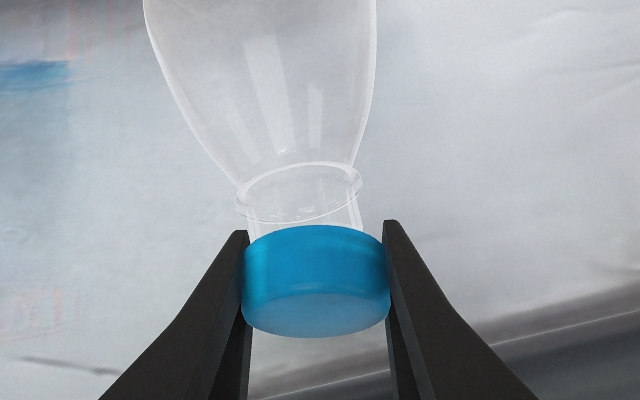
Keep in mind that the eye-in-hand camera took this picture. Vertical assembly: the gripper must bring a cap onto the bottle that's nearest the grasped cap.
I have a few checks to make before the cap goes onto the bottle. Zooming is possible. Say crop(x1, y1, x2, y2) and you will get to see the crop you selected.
crop(190, 90, 430, 330)
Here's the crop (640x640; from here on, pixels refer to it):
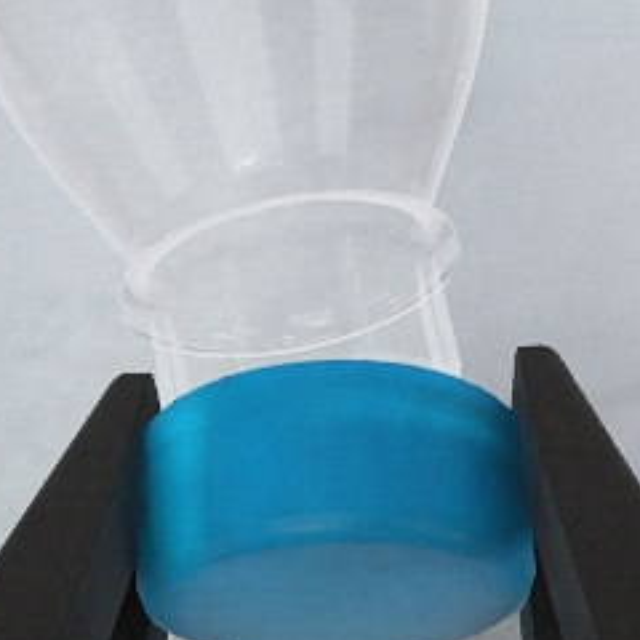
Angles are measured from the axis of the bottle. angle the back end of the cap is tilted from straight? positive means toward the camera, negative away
+8°
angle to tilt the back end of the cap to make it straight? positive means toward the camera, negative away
-8°
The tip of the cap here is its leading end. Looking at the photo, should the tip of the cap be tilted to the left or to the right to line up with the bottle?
To the left.
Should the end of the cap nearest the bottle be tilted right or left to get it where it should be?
left
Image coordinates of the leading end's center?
[332, 447]
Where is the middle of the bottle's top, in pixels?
[318, 414]
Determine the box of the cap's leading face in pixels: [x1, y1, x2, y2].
[140, 356, 522, 519]
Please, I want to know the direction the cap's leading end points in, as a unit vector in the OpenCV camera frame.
[-0.03, -0.85, 0.52]
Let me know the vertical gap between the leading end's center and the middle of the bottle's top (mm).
3.2 mm
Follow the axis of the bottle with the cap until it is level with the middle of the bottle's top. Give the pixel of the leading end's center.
[325, 412]
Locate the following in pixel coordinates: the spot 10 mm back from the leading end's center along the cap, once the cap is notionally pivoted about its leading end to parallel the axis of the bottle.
[355, 560]
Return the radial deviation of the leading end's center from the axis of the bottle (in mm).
0.6 mm
